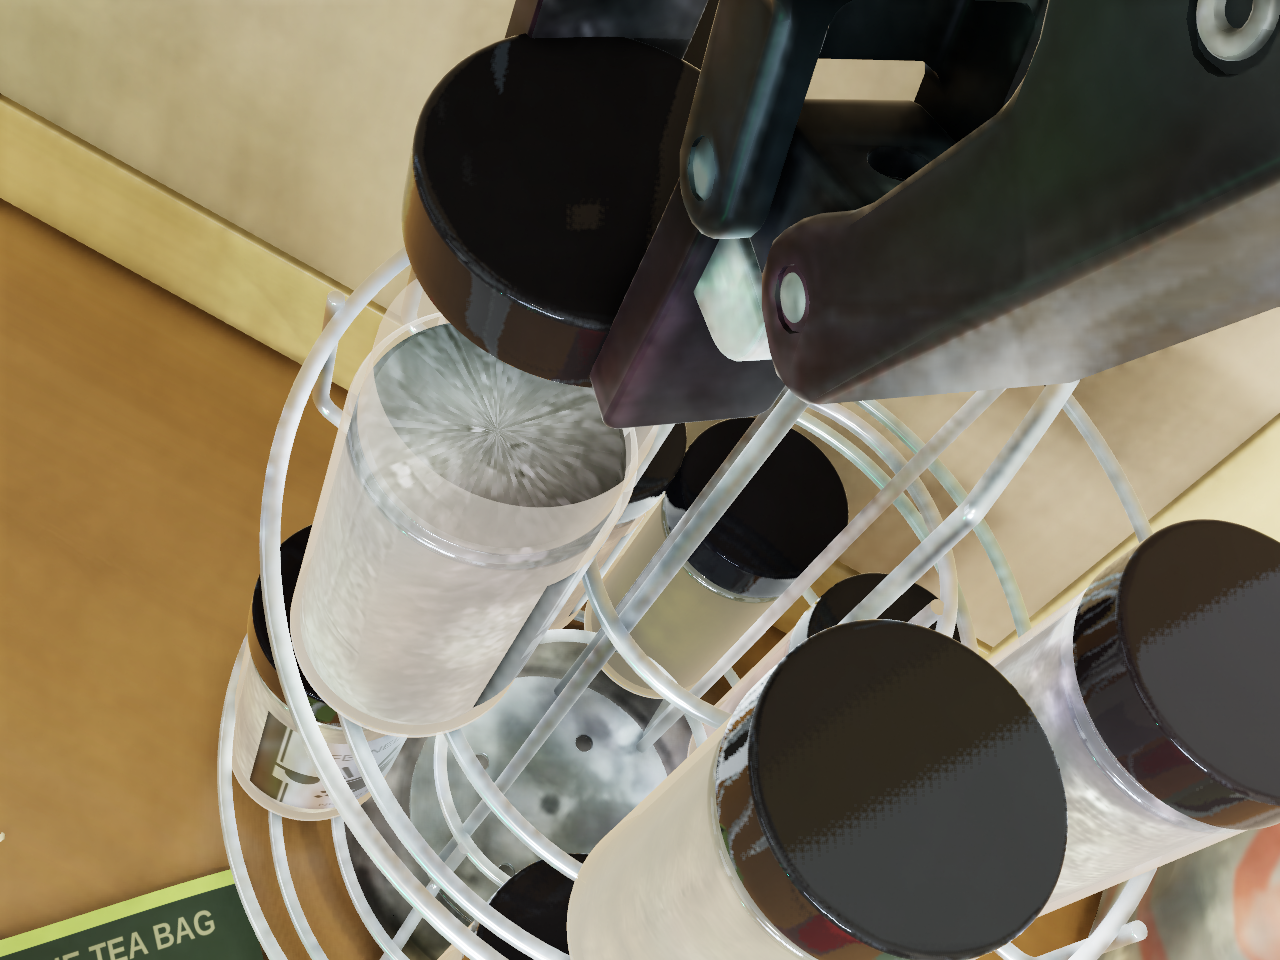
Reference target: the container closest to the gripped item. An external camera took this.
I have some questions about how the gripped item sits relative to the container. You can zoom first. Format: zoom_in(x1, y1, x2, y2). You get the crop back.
zoom_in(220, 80, 960, 820)
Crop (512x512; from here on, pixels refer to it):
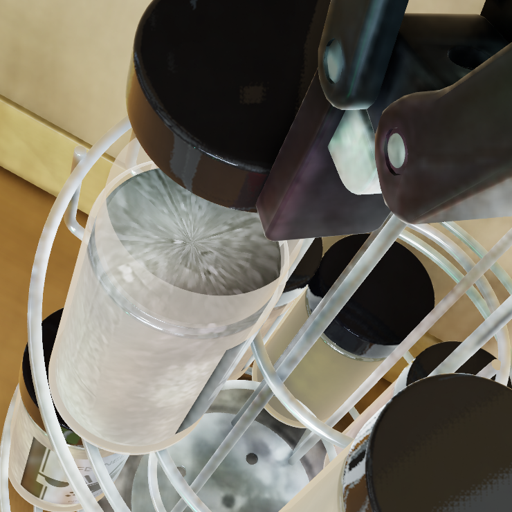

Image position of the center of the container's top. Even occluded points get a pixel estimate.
(192, 241)

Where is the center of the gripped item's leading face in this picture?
(252, 107)

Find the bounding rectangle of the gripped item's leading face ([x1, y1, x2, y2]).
[126, 11, 372, 214]

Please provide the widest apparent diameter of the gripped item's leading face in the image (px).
253 px

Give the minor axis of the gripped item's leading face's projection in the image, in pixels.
195 px

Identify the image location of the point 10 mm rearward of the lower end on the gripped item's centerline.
(264, 70)

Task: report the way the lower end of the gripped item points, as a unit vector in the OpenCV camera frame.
[-0.24, 0.47, 0.85]

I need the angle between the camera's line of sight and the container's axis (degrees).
33°

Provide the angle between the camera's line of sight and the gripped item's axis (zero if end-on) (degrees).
40°

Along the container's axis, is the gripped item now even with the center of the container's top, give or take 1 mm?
No

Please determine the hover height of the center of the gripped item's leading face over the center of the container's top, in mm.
39.0 mm

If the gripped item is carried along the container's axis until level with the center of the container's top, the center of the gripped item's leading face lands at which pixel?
(201, 220)

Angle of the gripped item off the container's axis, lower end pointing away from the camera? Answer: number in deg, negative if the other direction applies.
2

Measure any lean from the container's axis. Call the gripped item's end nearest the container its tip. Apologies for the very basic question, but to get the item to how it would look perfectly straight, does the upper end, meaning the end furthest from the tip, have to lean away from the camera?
Yes

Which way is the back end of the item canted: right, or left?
It's canted left.

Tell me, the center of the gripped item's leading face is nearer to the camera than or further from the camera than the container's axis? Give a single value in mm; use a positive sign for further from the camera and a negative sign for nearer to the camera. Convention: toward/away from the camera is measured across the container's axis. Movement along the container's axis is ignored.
5.7
